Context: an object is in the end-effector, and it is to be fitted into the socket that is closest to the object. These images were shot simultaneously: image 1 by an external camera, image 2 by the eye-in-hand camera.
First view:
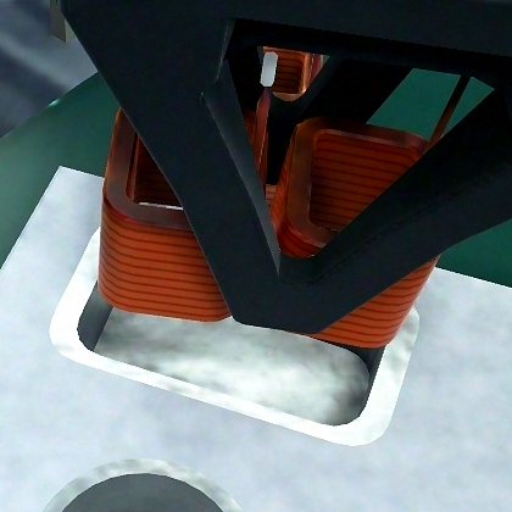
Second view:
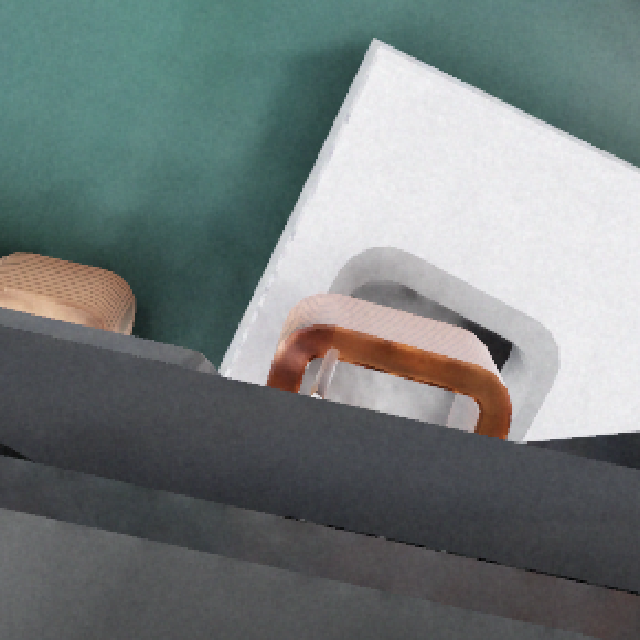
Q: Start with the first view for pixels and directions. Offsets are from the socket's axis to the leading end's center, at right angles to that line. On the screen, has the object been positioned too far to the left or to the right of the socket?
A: It has been positioned too far to the right.
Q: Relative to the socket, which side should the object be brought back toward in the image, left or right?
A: Left
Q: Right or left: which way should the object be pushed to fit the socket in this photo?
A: It should be pushed to the left.
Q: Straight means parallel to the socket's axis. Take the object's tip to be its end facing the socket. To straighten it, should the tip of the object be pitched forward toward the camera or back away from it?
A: The tip should be pitched back away from the camera.
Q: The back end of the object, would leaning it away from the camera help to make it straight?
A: No
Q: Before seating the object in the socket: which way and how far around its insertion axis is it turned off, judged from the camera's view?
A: counterclockwise 13°
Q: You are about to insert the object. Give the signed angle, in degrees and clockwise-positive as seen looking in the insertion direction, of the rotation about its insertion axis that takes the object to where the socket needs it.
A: +13°
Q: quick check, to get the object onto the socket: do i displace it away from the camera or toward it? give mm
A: toward the camera, 4 mm
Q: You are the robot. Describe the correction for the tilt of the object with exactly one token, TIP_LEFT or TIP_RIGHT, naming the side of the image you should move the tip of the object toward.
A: TIP_RIGHT
